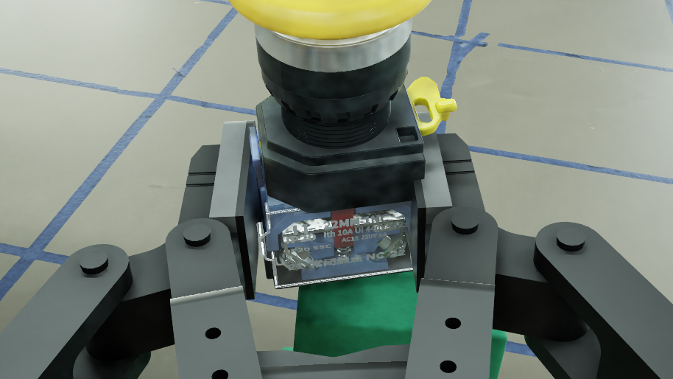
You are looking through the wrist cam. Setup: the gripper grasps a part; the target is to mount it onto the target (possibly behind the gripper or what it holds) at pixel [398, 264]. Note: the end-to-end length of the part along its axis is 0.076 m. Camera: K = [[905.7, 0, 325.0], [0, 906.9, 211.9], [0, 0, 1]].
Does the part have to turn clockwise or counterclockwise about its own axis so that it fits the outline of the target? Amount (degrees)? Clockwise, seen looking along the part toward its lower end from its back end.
Clockwise, 10 degrees
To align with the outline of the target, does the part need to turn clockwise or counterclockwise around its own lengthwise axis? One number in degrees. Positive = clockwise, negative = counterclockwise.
10
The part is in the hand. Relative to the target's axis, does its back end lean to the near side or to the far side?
Near side
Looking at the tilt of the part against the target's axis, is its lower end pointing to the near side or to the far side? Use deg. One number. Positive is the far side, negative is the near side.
15
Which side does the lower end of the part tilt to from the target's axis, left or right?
Right
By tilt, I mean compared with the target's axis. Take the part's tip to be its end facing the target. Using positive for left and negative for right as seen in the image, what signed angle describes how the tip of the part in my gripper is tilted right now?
-5°
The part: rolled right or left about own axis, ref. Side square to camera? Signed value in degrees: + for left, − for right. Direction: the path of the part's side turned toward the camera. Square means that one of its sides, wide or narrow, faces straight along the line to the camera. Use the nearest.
-7
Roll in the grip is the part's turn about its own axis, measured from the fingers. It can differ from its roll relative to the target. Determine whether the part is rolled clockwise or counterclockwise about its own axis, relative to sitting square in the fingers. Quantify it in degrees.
Counterclockwise, 7 degrees
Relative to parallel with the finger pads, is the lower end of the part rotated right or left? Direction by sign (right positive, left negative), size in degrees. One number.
-1
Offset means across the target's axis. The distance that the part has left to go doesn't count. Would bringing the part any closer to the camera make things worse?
Yes
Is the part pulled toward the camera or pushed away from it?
pulled
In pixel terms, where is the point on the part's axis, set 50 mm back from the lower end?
(331, 64)
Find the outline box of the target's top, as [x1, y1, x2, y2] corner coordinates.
[294, 202, 509, 339]
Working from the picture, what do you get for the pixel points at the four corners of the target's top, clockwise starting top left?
(305, 202), (483, 217), (509, 339), (294, 321)
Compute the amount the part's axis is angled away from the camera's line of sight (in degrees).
42 degrees
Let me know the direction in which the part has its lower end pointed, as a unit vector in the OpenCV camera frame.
[0.03, 0.69, 0.73]
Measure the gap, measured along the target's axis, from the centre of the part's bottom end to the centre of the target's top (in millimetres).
9.2 mm
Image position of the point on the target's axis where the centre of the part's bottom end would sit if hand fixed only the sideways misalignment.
(403, 232)
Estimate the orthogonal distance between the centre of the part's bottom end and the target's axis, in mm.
16.2 mm
